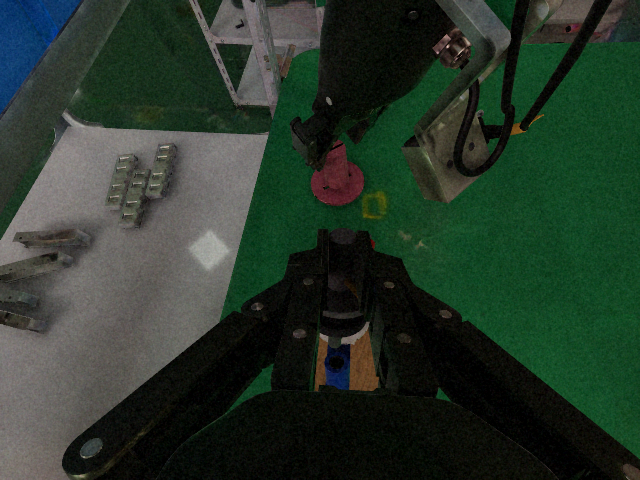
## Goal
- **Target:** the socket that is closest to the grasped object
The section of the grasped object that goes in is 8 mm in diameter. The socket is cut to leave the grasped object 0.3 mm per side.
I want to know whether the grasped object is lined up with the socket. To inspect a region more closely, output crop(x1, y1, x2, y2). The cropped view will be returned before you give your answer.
crop(290, 300, 400, 410)
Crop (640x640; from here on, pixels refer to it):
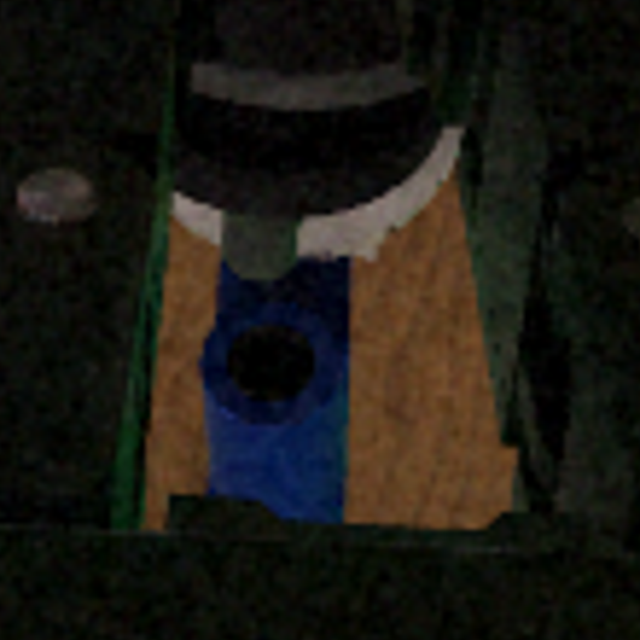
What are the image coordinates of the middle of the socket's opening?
(271,362)
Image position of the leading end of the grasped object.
(258,254)
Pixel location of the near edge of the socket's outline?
(273,396)
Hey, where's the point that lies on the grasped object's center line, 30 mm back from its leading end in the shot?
(275,48)
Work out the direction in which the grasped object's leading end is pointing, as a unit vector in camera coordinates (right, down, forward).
[-0.03, 0.83, 0.55]
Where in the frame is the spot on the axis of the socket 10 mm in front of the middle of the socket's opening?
(268,312)
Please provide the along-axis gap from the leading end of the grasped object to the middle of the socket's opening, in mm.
33.1 mm
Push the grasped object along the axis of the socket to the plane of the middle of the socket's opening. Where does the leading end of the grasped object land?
(270,428)
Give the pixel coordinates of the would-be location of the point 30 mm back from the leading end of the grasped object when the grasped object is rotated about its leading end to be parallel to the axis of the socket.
(245,64)
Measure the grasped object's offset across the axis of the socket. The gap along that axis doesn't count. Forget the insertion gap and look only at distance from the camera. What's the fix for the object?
Move it away from the camera.
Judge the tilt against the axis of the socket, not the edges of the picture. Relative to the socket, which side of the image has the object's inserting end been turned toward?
Left
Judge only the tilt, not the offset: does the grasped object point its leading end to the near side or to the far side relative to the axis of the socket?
near side
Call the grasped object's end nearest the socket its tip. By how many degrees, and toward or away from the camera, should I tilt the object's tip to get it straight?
4 degrees, away from the camera.
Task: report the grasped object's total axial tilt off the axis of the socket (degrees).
7°
